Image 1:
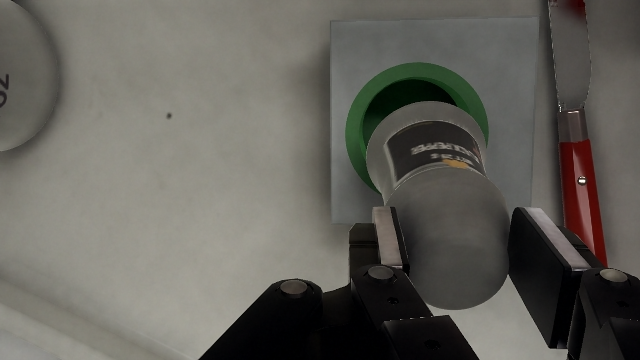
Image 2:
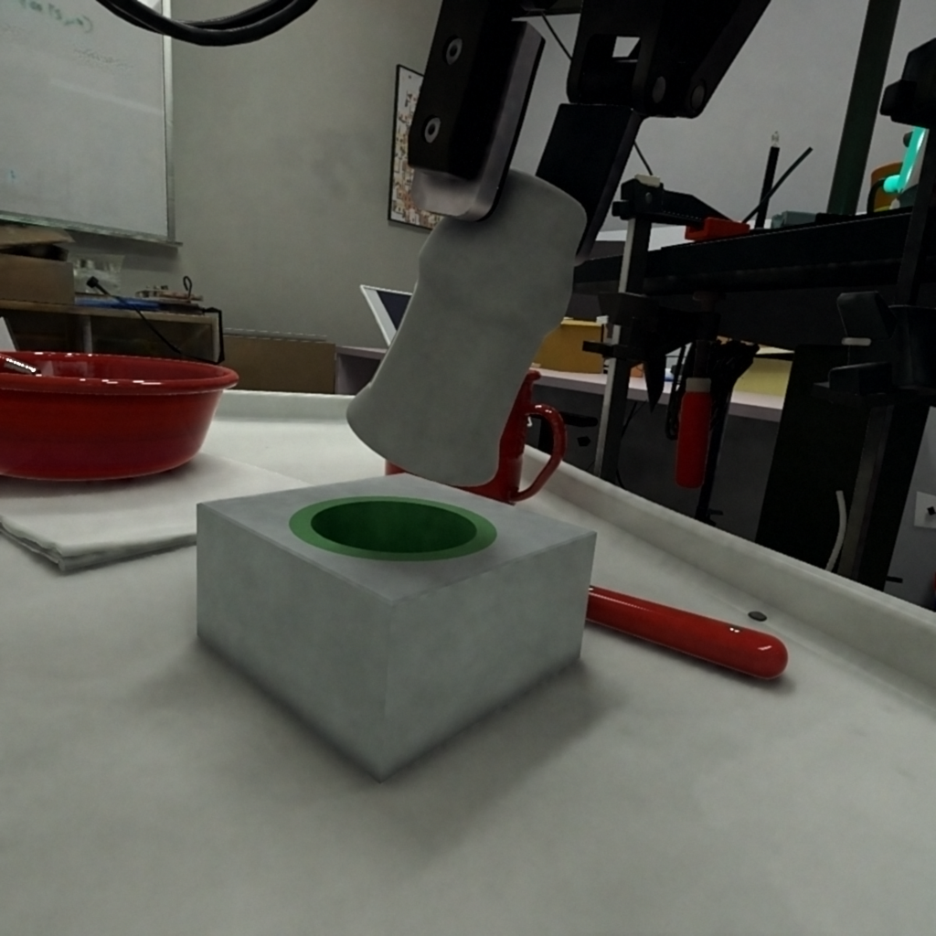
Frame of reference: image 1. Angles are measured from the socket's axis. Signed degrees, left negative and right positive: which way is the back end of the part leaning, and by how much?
+4°
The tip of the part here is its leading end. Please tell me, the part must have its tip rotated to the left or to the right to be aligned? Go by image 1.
To the right.
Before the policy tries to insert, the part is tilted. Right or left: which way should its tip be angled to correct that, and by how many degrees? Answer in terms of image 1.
Right, 4 degrees
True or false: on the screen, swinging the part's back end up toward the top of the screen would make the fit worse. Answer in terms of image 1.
False
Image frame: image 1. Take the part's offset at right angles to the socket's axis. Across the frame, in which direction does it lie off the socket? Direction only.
right
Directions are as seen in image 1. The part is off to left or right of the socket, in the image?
Right
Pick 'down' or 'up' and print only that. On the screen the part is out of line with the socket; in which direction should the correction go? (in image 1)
up
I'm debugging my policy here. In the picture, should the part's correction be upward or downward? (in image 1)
Upward
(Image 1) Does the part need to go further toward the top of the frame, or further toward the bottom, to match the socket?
Further toward the top
